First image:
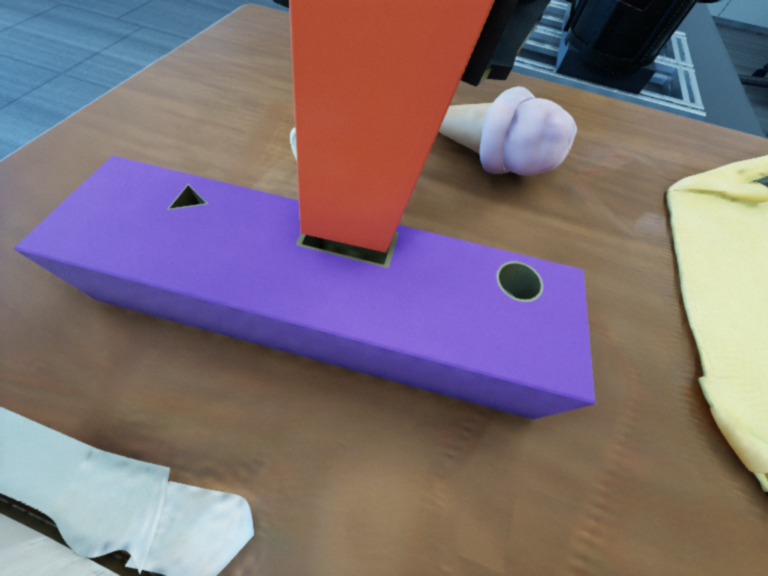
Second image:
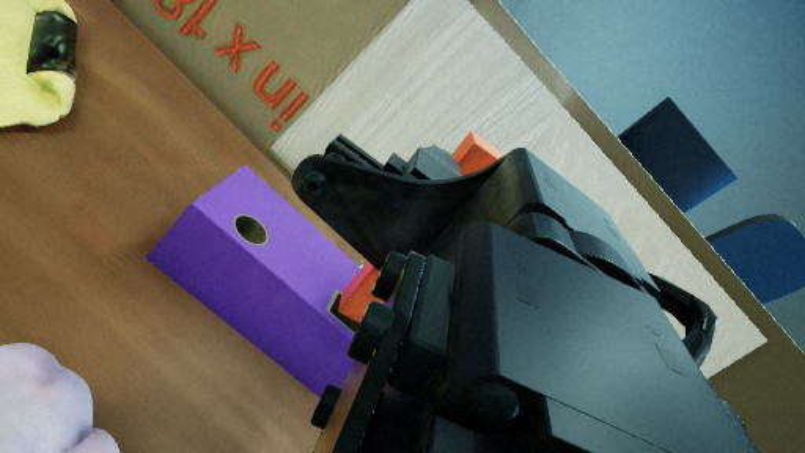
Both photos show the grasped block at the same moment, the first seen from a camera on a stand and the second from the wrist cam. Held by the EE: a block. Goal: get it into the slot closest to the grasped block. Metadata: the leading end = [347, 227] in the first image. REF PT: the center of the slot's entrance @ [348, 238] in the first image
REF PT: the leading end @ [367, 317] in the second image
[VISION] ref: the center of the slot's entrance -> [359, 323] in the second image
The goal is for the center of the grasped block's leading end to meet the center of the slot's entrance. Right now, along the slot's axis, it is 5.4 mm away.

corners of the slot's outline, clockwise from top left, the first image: [315, 214], [393, 233], [384, 264], [301, 244]
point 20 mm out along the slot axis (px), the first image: [346, 195]
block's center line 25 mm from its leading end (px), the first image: [358, 171]
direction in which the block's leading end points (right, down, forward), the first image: [-0.21, 0.41, 0.89]
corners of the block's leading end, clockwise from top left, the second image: [341, 292], [395, 322], [394, 343], [337, 311]
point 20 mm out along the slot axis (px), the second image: [391, 297]
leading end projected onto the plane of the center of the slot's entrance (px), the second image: [359, 324]
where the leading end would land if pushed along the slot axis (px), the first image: [348, 237]
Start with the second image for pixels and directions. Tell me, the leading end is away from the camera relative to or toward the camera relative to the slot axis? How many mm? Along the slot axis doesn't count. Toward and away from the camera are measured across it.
0.2 mm toward
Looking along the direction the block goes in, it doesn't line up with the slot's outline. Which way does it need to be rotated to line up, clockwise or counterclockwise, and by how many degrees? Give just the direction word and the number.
clockwise 8
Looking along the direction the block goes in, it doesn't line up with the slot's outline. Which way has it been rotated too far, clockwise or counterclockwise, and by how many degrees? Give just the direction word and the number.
counterclockwise 8
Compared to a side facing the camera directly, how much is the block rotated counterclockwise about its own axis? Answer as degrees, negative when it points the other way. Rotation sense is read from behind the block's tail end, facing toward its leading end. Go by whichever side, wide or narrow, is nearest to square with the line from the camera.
21
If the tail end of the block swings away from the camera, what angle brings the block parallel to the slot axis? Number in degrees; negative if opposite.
1
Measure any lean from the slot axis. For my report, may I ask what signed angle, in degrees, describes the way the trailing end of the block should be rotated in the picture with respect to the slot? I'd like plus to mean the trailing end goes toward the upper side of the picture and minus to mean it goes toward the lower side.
-9°
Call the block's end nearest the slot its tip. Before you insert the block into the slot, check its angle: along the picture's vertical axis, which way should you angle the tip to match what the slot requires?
Up
